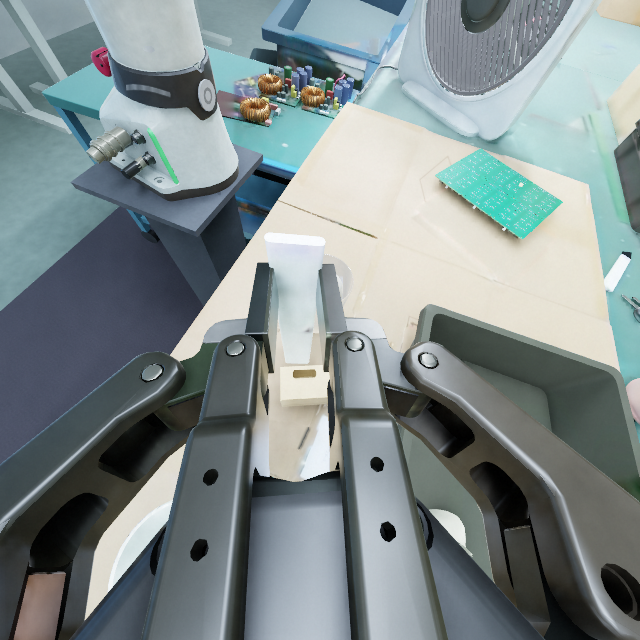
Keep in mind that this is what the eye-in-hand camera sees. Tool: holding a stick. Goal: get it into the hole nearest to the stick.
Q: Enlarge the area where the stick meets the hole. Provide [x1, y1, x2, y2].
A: [250, 310, 350, 410]
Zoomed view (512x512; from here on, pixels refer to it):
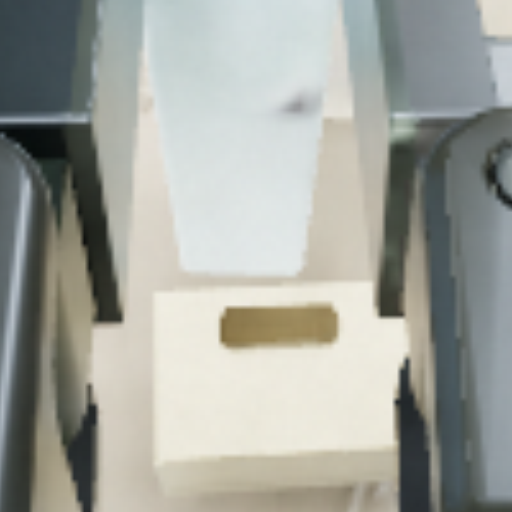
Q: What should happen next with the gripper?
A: Roll the stick 3° counterclockwise, as seen from its tail end. Move the stick 9.1 mm right and 4.2 mm up in the image. Then push it straight in.
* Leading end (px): (242, 263)
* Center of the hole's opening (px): (279, 326)
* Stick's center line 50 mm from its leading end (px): (244, 162)
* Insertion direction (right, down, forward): [-0.10, 0.43, 0.90]
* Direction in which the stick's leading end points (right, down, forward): [-0.09, 0.42, 0.90]
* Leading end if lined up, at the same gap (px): (296, 241)
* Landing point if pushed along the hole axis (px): (236, 345)
